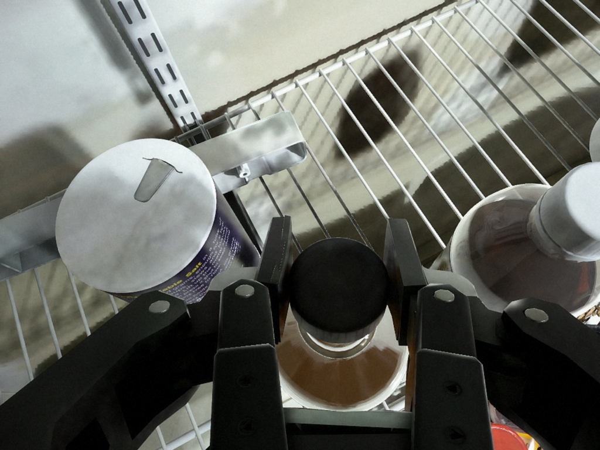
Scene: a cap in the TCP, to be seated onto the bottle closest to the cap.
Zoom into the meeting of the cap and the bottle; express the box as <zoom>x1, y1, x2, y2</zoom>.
<zoom>250, 190, 440, 380</zoom>
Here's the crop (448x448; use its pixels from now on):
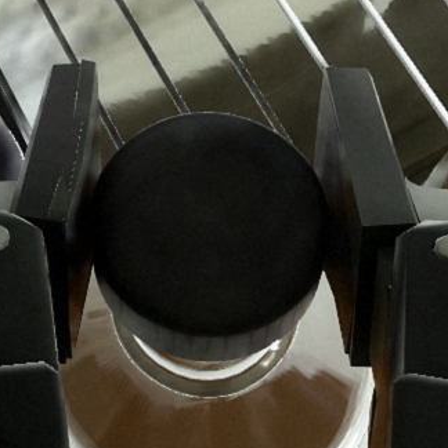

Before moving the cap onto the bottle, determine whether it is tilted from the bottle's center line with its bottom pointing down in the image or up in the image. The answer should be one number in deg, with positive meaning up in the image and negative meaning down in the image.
-8.1

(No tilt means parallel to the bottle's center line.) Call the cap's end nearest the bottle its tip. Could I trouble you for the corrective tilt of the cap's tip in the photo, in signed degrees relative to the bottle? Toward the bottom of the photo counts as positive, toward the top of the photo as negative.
-8.1°
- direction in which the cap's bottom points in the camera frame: [0.05, 0.50, 0.87]
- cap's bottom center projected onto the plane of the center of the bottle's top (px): (206, 269)
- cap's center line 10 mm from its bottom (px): (208, 219)
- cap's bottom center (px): (206, 248)

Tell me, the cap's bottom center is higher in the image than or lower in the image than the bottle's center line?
higher

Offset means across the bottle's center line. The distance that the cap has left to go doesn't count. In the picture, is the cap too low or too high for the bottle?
It's too high in the picture.
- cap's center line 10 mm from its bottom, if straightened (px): (206, 230)
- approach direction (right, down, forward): [0.08, 0.37, 0.93]
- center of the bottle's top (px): (204, 283)
